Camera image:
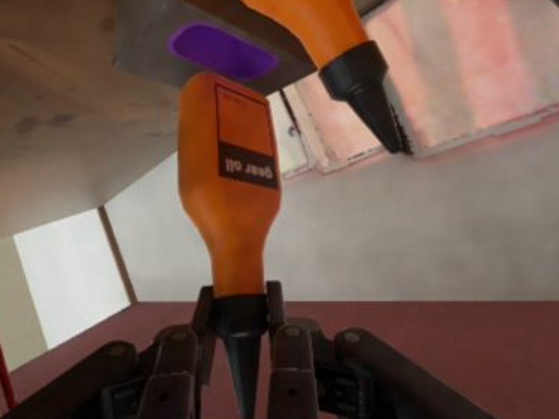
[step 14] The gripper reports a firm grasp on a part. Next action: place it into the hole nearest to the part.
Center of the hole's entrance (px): (225, 55)
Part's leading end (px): (226, 95)
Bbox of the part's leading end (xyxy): [182, 70, 266, 115]
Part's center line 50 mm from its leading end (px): (231, 166)
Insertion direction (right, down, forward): [-0.02, -0.96, 0.29]
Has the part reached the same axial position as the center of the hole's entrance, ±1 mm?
No
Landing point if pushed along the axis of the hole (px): (226, 76)
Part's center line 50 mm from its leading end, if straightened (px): (226, 173)
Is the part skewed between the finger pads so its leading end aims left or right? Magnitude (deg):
Left, 3°
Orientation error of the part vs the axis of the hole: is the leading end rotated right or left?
Left
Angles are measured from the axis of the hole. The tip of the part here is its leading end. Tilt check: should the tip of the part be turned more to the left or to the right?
right
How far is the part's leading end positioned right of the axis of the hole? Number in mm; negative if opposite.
0.3
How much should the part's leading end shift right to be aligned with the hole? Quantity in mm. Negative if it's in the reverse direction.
-0.3
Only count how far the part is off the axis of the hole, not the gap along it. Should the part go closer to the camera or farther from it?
Closer
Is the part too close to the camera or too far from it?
Too far
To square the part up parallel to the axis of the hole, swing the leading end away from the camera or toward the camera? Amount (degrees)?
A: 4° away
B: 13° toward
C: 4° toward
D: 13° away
B
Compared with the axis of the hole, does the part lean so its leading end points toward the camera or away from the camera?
Away
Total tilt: 14°
